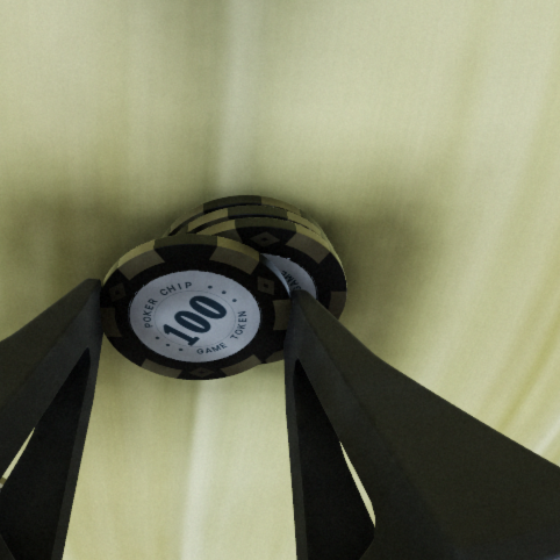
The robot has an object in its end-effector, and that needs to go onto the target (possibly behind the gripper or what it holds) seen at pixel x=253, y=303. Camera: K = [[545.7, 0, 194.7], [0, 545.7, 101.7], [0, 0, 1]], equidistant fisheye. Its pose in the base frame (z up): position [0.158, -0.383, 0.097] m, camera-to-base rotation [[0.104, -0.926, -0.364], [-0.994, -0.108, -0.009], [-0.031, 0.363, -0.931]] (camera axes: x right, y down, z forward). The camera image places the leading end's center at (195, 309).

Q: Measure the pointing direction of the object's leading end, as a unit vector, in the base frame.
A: [0.01, 0.00, -1.00]

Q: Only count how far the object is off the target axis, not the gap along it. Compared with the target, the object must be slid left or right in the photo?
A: Right

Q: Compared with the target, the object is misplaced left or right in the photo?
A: Left

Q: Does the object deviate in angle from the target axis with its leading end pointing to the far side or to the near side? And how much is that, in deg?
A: 0 deg

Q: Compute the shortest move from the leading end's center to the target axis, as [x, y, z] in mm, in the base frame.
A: [2.5, -11.9, 0.0]

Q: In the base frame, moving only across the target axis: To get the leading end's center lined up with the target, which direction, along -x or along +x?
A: +x

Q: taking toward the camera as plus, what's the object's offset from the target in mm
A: -0.7 mm

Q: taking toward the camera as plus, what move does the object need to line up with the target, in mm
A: +0.7 mm

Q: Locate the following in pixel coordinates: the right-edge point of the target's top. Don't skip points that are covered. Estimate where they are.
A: (347, 298)

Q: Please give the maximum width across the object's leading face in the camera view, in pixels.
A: 191

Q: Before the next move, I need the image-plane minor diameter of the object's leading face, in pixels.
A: 136

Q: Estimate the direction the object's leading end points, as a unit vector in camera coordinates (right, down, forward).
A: [0.03, -0.37, 0.93]

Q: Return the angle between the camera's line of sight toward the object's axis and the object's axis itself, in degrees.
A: 44

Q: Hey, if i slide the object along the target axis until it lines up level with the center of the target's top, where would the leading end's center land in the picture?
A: (195, 307)
